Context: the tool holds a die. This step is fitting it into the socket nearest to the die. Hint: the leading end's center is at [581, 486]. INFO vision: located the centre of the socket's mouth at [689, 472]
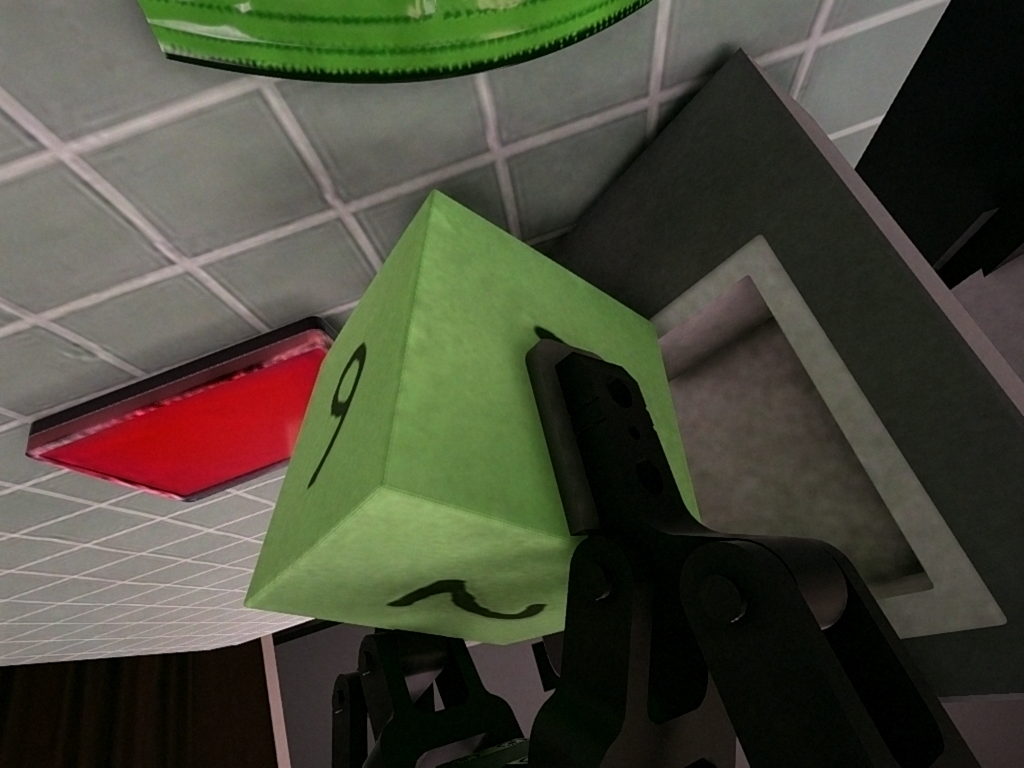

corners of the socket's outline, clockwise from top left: [560, 409], [750, 273], [936, 590], [637, 643]
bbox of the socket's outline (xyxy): [560, 273, 936, 643]
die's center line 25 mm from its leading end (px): [510, 460]
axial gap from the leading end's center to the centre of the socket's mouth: 14.7 mm
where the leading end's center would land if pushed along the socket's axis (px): [616, 483]
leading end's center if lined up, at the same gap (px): [655, 474]
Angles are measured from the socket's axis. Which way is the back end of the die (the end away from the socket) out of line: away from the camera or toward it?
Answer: Away from the camera
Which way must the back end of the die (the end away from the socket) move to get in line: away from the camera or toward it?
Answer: Toward it
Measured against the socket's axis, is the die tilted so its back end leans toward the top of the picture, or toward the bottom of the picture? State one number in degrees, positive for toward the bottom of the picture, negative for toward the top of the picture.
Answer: -19.0
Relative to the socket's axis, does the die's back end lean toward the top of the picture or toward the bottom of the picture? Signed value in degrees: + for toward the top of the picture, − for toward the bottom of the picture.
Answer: 19.0
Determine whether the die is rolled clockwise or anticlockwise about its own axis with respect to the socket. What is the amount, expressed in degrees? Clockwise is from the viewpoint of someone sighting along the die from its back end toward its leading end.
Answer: 1.4 degrees anticlockwise
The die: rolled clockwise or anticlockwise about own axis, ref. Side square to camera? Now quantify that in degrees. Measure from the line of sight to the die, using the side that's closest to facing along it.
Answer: 34.6 degrees anticlockwise
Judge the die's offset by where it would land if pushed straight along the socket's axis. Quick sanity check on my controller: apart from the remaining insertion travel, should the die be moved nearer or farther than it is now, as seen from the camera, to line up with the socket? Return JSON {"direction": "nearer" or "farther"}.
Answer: {"direction": "nearer"}
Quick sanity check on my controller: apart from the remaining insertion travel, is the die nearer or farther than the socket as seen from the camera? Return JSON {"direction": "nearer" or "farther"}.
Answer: {"direction": "farther"}
